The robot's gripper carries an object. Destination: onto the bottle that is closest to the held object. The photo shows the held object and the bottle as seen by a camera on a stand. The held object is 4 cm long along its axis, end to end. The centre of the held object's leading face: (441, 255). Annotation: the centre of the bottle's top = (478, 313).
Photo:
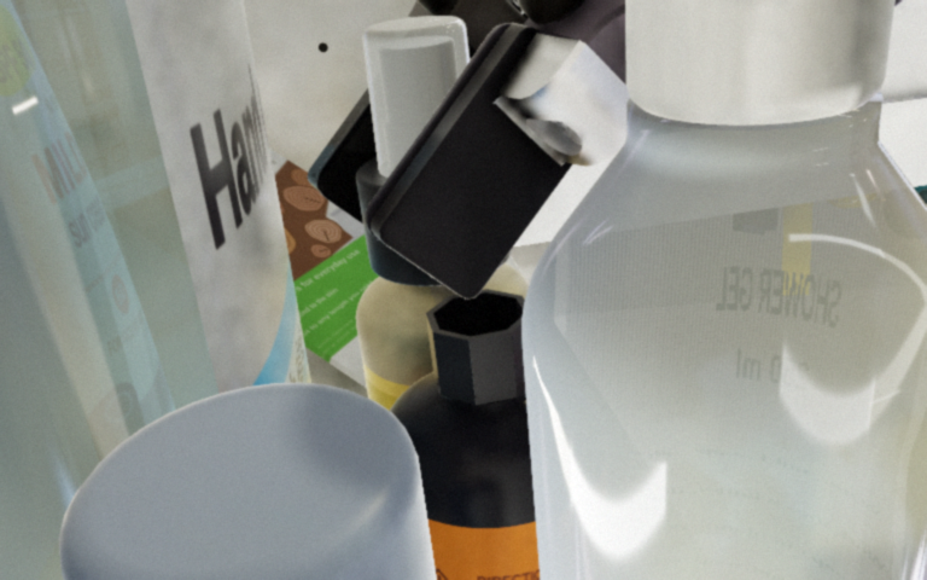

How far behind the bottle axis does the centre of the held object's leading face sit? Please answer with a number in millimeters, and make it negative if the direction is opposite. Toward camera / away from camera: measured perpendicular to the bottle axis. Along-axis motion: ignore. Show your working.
Leading end at (441, 255), bottle at (478, 313)
Gap along the axis ≈ 14.2 mm
Pushed straight on, it lands at (449, 325)
Its miss has a component of 8.9 px toward the viewer
Scale that way ≈ 2.45 px/mm
Offset = 8.9 / 2.45 = 3.6 mm
Answer: -3.6
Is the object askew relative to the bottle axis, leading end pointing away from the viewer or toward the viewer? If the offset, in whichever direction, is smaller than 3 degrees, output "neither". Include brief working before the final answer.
If it were straight, the object would be seen about 67° from end-on
It's seen about 67° from end-on
Its rear end leans 67 - 67 = 0°
Answer: neither
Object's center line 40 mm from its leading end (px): (413, 24)
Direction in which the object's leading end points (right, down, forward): [0.10, 0.89, 0.44]
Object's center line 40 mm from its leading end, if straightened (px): (414, 23)
